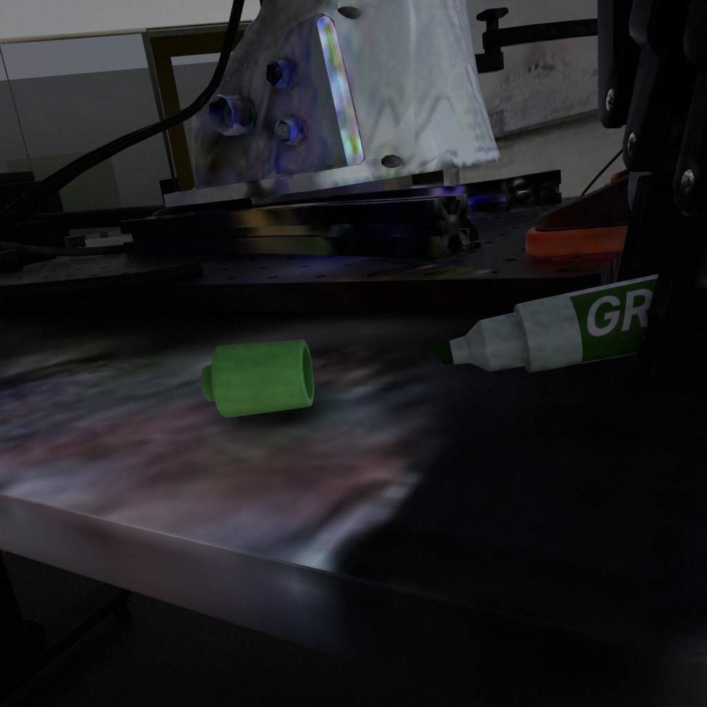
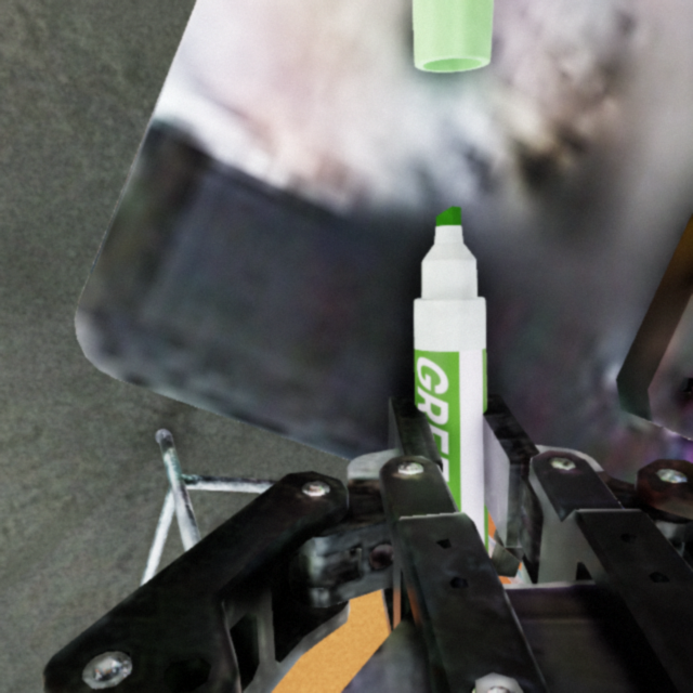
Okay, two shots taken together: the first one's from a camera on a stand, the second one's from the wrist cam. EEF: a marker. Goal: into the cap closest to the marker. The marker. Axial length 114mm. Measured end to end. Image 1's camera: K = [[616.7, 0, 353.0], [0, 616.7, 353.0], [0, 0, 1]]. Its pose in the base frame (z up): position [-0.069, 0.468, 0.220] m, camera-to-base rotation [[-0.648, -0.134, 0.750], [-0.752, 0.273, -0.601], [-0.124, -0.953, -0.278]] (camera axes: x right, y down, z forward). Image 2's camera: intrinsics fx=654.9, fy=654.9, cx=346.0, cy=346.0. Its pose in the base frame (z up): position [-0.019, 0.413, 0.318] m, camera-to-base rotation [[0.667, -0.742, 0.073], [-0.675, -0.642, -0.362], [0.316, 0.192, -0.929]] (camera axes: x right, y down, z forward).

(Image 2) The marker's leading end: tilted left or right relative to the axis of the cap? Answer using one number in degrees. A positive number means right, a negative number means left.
-1
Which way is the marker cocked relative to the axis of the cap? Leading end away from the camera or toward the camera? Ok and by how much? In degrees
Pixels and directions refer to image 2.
away, 6 deg
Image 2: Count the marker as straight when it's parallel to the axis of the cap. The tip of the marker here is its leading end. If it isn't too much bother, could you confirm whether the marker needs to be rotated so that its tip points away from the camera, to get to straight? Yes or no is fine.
No
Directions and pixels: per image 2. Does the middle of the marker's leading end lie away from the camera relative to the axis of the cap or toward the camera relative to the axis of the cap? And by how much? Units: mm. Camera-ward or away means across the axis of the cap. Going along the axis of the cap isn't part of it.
toward, 2 mm
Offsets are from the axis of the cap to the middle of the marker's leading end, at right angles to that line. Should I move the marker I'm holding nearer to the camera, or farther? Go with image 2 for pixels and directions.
I should move it farther.
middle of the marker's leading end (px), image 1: [433, 353]
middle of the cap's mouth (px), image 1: [307, 372]
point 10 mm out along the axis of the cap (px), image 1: [346, 368]
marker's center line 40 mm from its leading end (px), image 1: [599, 321]
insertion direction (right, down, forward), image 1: [-0.99, 0.11, 0.09]
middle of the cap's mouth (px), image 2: [452, 64]
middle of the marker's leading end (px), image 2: [450, 207]
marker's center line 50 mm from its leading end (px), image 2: [452, 415]
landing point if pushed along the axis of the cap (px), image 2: [451, 62]
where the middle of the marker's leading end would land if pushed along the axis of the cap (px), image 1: [306, 367]
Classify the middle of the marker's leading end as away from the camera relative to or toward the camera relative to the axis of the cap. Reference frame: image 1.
toward
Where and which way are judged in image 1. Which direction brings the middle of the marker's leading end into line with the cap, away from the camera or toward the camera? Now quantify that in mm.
away, 2 mm
